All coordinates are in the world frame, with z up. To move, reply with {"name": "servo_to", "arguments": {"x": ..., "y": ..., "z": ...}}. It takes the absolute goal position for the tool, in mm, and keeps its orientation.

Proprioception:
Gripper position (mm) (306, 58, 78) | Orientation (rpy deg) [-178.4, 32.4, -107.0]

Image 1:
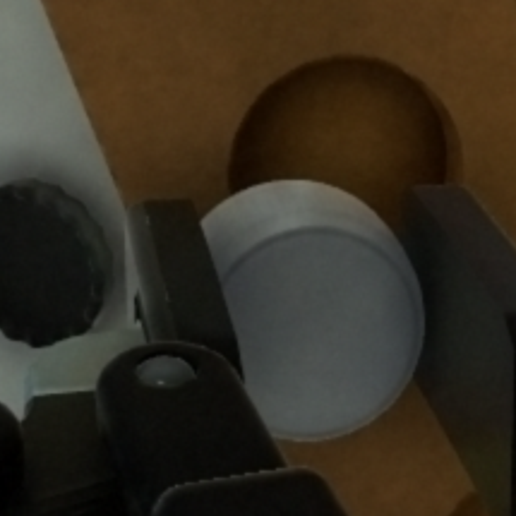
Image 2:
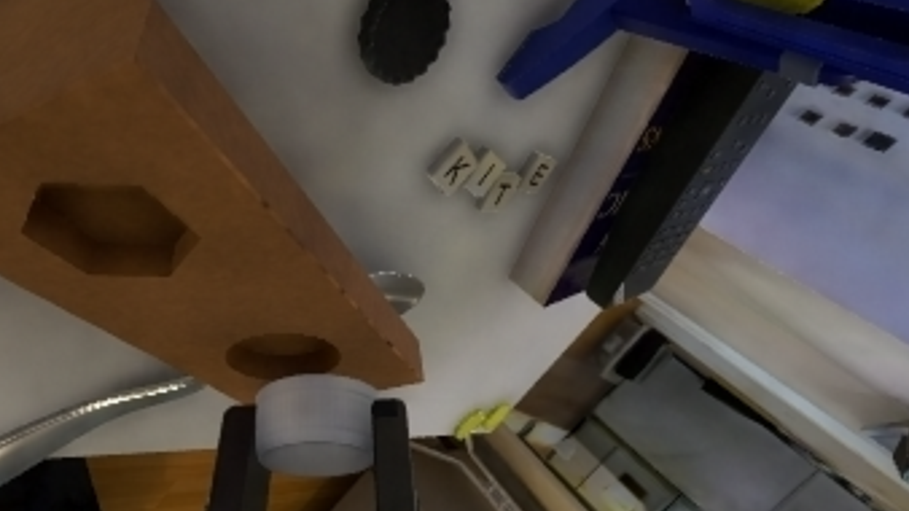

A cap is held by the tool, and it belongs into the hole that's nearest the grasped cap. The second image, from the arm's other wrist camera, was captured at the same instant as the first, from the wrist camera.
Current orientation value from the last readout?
[-178.4, 32.4, -107.0]
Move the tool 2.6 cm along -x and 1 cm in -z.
{"name": "servo_to", "arguments": {"x": 280, "y": 58, "z": 68}}
